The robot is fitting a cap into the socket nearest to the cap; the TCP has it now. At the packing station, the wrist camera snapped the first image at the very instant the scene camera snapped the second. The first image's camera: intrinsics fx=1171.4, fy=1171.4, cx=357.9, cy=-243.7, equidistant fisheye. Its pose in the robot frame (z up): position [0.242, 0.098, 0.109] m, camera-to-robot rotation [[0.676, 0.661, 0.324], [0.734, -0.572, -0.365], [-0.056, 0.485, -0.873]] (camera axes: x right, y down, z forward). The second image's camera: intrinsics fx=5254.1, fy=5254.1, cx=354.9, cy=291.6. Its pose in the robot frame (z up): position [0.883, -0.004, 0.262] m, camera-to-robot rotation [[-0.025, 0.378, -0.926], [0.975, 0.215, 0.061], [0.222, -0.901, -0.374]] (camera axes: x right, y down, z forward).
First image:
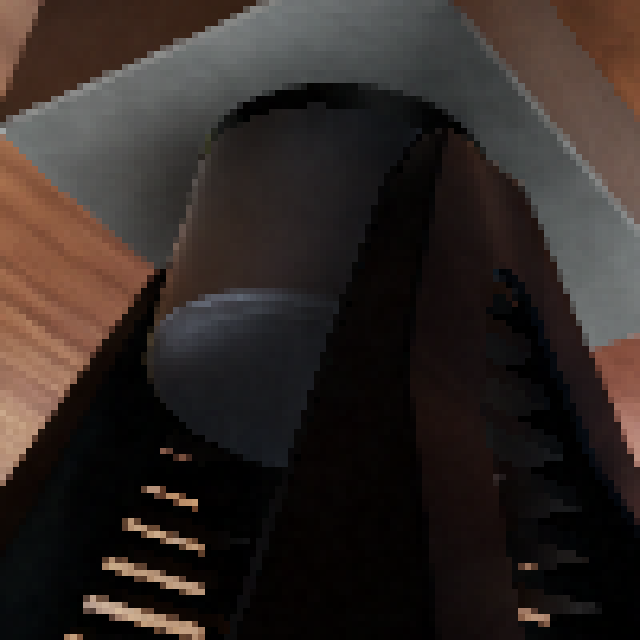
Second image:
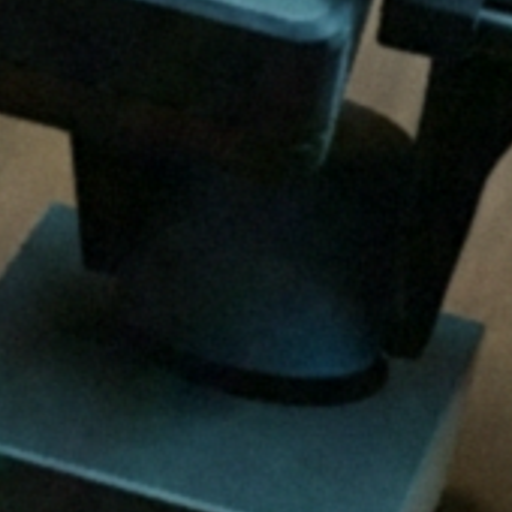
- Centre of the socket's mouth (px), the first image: [344, 184]
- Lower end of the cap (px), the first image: [337, 210]
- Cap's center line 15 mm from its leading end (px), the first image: [317, 313]
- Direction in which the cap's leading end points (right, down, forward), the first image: [0.12, -0.42, 0.90]
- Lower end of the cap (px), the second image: [242, 325]
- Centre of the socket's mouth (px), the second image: [253, 343]
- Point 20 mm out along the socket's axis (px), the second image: [290, 189]
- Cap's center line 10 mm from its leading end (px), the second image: [260, 246]
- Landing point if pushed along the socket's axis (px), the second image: [237, 343]
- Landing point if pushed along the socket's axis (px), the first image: [338, 195]
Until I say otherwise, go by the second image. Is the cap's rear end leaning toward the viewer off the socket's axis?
No
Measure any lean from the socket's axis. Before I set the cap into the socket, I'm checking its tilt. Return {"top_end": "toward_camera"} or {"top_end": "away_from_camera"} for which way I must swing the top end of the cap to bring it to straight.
{"top_end": "toward_camera"}
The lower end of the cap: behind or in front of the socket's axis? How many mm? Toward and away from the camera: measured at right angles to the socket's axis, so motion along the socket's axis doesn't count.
1.0 mm in front
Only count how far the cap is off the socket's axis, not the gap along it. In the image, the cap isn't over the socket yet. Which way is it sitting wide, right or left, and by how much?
Left, 1.8 mm
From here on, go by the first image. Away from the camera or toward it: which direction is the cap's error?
Away from the camera.
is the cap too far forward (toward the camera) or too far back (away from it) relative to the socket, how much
too far back, 2.0 mm
